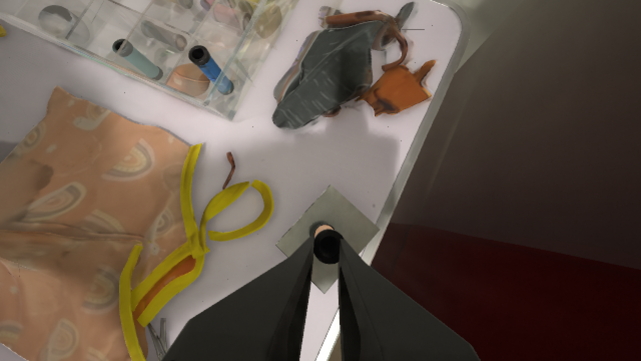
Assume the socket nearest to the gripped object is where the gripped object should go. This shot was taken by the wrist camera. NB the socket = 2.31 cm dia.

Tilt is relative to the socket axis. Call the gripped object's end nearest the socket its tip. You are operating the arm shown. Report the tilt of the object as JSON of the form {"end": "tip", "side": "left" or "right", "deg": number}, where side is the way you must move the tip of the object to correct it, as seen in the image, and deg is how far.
{"end": "tip", "side": "right", "deg": 2}

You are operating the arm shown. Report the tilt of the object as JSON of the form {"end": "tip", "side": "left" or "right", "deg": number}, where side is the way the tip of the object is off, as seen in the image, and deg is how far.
{"end": "tip", "side": "left", "deg": 2}

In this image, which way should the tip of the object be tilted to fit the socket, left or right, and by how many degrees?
Right, 2 degrees

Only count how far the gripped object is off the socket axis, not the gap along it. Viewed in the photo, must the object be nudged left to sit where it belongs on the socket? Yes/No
Yes

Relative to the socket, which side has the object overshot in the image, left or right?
Right
